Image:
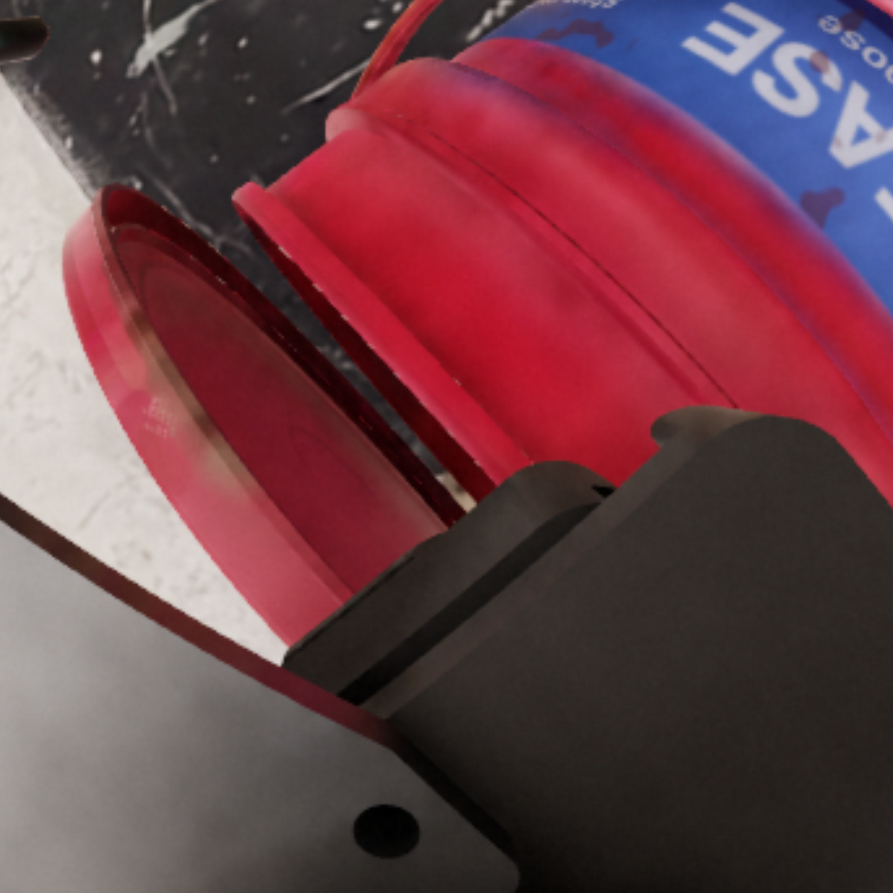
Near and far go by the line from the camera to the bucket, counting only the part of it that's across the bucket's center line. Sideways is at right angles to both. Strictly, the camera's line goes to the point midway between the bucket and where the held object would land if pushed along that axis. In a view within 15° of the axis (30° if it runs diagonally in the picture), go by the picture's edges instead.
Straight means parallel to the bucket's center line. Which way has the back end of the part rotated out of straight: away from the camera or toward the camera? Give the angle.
Away from the camera, 5.8°

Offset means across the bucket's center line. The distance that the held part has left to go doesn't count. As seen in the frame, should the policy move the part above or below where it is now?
Below

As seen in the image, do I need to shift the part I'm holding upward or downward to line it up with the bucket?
downward

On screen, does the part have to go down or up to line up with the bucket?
Down
